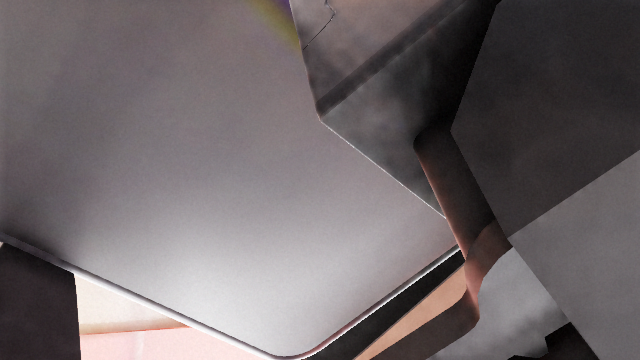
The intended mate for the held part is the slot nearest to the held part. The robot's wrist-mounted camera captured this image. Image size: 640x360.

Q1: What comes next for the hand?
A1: Swing the held part's tail end 3.2 degrees toward the bottom of the picture and 3.8 degrees away from the viewer, pivoting on its leading end. Twist it 2.7 degrees anticlockwise, as seen from its tail end. Then guide it straight in.

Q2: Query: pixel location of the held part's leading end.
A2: (399, 277)

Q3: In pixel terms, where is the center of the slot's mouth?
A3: (411, 283)

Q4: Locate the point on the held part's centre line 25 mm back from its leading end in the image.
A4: (338, 238)

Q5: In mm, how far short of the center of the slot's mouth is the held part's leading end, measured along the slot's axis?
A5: 4.6 mm

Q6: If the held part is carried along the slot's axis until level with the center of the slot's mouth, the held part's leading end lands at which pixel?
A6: (411, 283)
